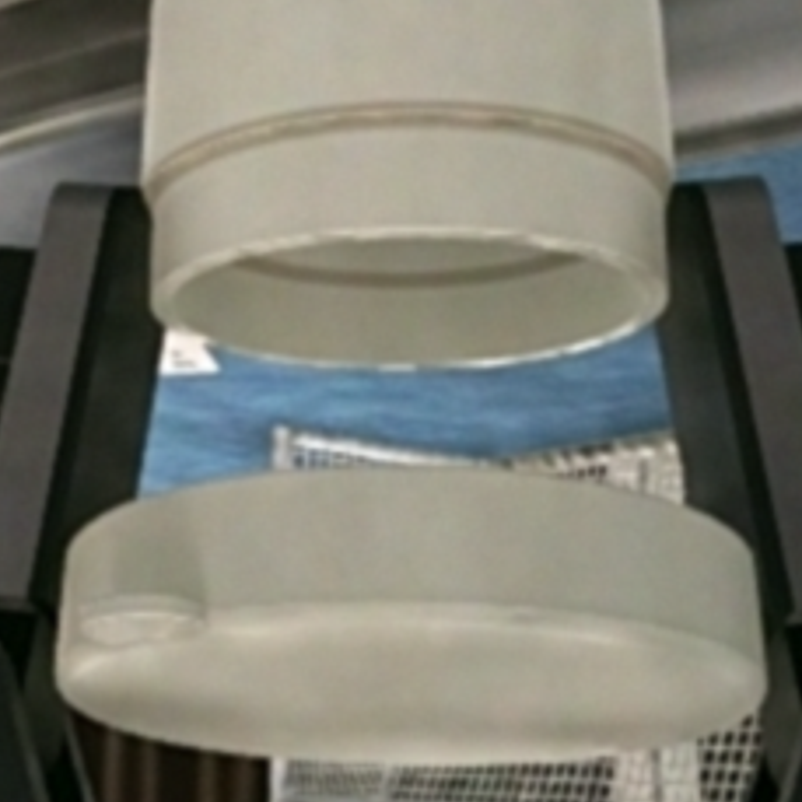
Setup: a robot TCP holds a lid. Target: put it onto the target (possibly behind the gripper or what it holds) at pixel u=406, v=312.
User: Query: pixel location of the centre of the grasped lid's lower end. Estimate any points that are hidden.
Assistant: (405, 577)

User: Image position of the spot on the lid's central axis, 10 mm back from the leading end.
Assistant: (405, 705)

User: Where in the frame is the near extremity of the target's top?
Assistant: (405, 230)

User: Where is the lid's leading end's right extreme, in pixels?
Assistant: (747, 580)

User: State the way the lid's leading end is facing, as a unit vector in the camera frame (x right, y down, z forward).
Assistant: [0.03, -0.90, 0.43]

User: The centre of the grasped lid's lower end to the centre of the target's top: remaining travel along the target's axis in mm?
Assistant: 24.0 mm

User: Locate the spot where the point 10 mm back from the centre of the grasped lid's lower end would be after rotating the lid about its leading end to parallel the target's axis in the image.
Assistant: (406, 707)

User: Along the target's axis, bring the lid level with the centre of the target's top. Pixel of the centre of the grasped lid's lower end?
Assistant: (401, 286)

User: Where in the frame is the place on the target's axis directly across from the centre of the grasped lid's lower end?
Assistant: (409, 586)

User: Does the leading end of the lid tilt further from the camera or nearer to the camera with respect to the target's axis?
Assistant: Further

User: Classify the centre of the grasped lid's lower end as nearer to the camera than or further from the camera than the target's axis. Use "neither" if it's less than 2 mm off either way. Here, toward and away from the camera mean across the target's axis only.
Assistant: Nearer

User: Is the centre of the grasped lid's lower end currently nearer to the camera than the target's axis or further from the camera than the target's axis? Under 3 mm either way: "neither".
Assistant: Nearer

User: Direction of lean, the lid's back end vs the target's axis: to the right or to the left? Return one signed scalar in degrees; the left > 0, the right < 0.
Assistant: 1
